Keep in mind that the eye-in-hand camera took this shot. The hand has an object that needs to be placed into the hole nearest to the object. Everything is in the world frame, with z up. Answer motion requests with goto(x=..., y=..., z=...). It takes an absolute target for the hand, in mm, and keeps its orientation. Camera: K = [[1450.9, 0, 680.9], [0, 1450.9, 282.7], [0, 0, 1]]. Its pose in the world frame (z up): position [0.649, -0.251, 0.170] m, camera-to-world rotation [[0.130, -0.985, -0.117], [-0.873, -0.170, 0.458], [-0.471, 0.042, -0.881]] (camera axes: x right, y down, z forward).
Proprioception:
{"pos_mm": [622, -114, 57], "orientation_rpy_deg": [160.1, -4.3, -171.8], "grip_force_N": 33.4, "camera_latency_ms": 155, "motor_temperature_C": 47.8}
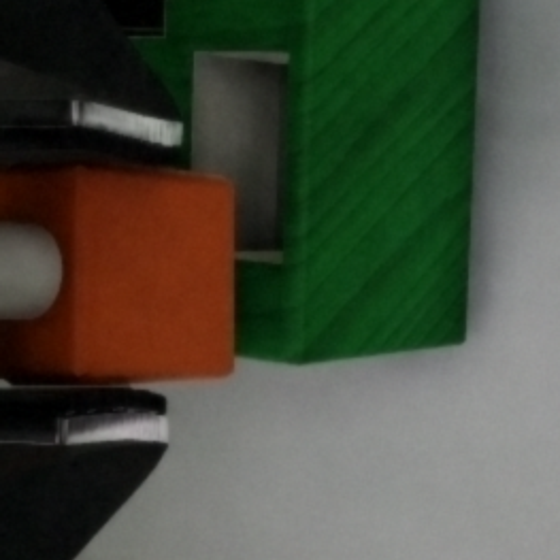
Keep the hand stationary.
goto(x=622, y=-114, z=57)
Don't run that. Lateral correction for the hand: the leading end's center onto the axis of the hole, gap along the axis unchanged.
goto(x=636, y=-108, z=57)
